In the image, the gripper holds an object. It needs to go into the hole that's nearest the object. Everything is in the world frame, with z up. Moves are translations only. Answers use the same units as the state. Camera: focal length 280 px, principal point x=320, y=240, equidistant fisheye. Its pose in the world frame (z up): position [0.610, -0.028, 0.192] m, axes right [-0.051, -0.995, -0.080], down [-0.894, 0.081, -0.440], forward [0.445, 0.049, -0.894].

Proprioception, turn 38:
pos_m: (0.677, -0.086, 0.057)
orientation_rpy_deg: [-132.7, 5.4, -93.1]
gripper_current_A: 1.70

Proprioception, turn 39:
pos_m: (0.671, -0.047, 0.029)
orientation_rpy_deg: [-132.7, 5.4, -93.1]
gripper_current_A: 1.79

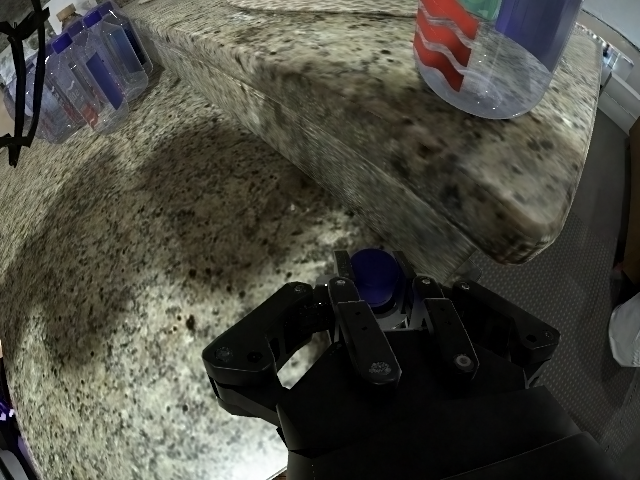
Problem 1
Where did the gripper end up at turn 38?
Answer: (0.677, -0.086, 0.057)
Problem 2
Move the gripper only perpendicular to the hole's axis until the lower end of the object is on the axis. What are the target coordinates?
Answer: (0.672, -0.054, 0.029)
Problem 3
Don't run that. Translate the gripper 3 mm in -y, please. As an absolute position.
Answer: (0.671, -0.050, 0.029)
